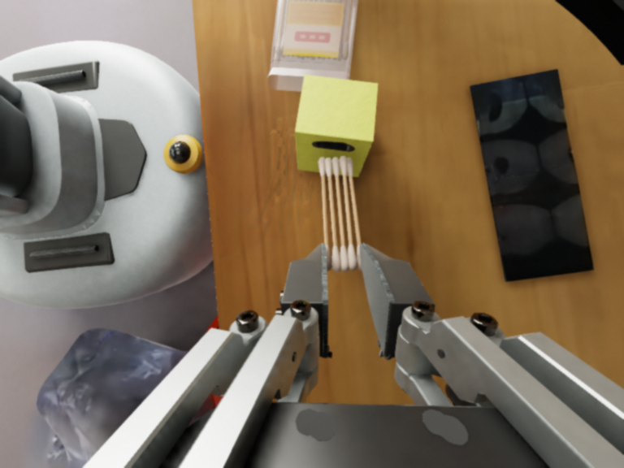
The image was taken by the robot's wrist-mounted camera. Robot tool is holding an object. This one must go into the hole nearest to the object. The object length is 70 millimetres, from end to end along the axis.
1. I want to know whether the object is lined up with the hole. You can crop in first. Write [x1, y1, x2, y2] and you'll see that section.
[250, 100, 440, 290]
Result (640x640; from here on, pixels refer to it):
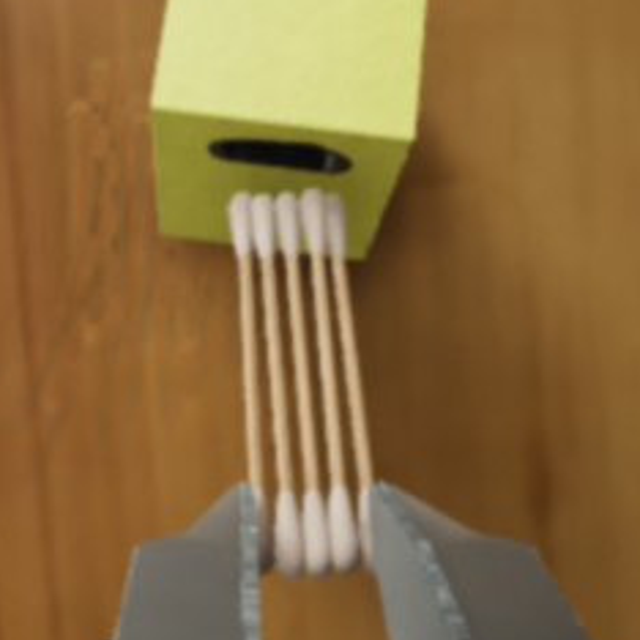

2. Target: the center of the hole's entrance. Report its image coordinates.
(280, 153)

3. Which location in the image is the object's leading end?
(285, 192)

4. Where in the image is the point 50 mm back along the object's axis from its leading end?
(307, 453)

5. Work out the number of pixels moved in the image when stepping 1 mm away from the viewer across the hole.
3.3

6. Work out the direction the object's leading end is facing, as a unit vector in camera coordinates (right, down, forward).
[-0.03, -0.92, 0.39]

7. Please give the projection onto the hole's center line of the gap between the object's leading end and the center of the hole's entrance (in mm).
6.6 mm

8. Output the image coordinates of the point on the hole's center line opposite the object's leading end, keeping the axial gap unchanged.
(276, 186)

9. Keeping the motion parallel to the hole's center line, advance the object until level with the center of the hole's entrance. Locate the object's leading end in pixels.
(289, 159)

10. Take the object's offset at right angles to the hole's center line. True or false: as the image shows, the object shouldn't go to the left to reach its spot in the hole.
False

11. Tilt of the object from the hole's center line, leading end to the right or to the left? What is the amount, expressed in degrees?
Left, 9°

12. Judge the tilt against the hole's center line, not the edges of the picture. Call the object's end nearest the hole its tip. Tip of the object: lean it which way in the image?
Right

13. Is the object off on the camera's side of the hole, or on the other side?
the other side

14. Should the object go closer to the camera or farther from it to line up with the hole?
Closer

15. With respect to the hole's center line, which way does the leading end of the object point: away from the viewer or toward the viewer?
Away

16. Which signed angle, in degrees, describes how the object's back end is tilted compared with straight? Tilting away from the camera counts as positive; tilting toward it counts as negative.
-8°
